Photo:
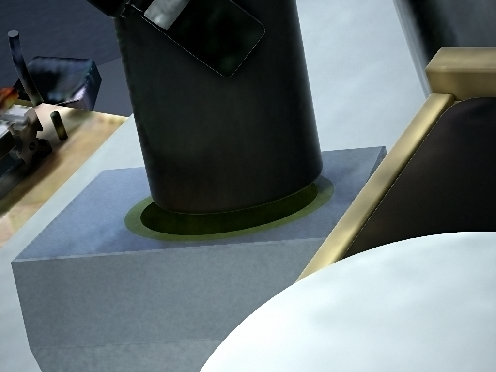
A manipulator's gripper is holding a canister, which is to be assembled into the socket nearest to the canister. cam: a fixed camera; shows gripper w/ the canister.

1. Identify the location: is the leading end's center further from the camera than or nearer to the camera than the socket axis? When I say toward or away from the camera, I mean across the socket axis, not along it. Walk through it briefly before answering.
Leading end at (238, 185), socket at (229, 202)
Gap along the axis ≈ 3.4 mm
Pushed straight in, it lands at (239, 194)
Its miss has a component of 6.5 px further from the camera
Scale that way ≈ 0.83 px/mm
Offset = 6.5 / 0.83 = 7.8 mm
Final answer: Further
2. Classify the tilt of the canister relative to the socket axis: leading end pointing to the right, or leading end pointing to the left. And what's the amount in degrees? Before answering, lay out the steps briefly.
Leading end at (238, 185)
30 mm back along its center line: (223, 108)
If it were straight, that would be at (225, 107)
The difference has a component of 2.1 px to the left
At about 2.76 px/mm, that's 2.1 / 2.76 = 0.8 mm
Its tail end leans asin(0.8 / 30) = 2° that way, so its leading end points to the right
Final answer: Right, 2°
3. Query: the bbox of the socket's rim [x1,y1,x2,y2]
[140, 173, 317, 235]
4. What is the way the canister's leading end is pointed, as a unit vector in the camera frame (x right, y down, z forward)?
[0.18, 0.94, 0.30]
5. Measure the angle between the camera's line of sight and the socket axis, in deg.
72°
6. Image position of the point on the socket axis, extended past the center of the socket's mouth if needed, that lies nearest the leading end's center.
(227, 194)
